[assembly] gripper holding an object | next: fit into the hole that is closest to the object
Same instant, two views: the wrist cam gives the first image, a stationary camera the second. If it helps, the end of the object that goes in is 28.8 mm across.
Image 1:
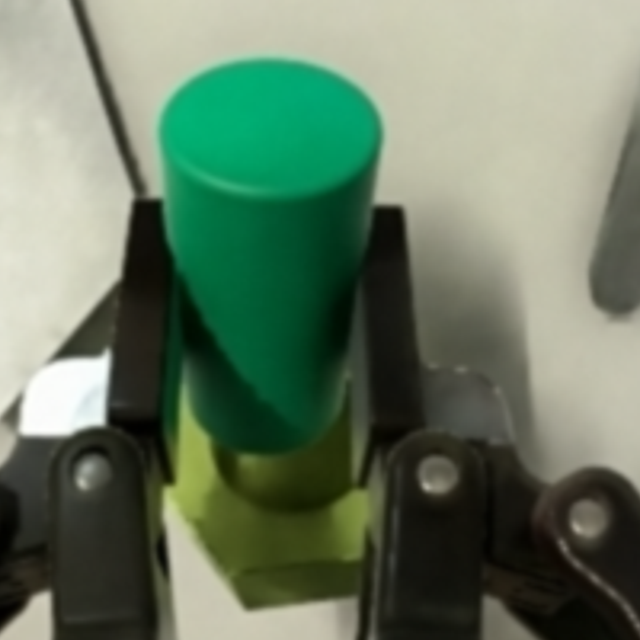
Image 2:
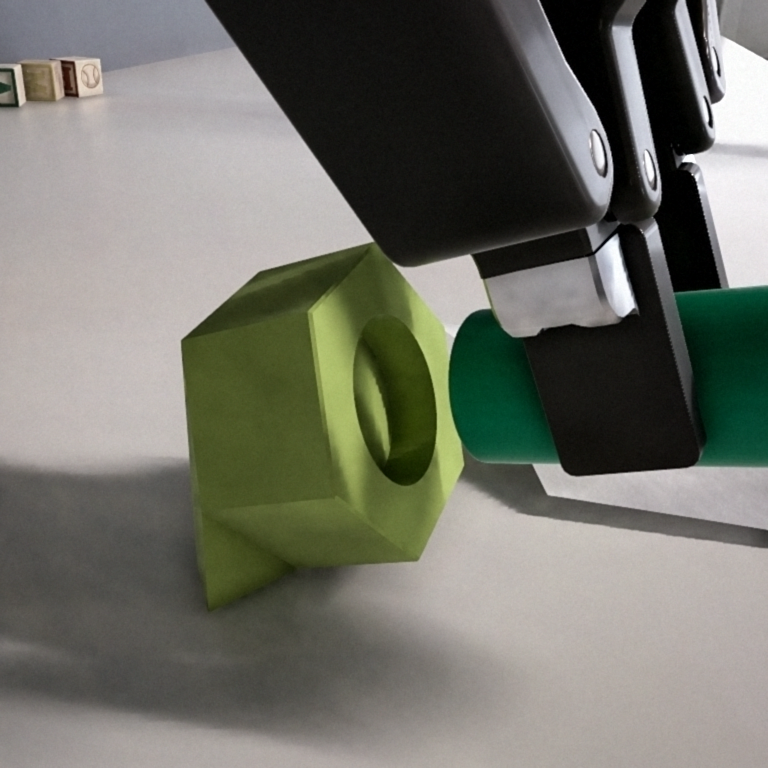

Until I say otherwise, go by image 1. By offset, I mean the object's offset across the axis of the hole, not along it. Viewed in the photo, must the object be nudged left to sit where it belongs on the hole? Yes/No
No
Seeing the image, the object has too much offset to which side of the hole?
The left
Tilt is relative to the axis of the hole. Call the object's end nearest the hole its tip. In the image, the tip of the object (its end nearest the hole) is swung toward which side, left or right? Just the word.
left
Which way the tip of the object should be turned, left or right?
It should be turned to the right.
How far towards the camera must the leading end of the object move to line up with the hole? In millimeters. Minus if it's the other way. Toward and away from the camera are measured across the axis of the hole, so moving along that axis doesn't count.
2.2
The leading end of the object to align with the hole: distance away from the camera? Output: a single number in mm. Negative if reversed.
-2.2
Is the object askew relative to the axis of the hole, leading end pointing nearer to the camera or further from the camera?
Nearer
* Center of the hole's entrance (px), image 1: (293, 434)
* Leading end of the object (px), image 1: (264, 389)
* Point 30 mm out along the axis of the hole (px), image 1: (281, 354)
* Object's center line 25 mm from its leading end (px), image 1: (265, 301)
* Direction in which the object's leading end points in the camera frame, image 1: [-0.09, 0.62, 0.78]
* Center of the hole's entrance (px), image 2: (398, 399)
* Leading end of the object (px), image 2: (481, 386)
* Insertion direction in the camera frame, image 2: [-0.87, 0.15, 0.47]
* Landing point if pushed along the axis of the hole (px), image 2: (409, 397)
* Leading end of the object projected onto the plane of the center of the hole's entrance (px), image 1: (271, 427)
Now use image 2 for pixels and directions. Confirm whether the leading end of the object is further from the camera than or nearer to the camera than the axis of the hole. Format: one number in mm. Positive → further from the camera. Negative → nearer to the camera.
4.6
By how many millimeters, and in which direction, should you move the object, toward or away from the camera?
4.6 mm toward the camera
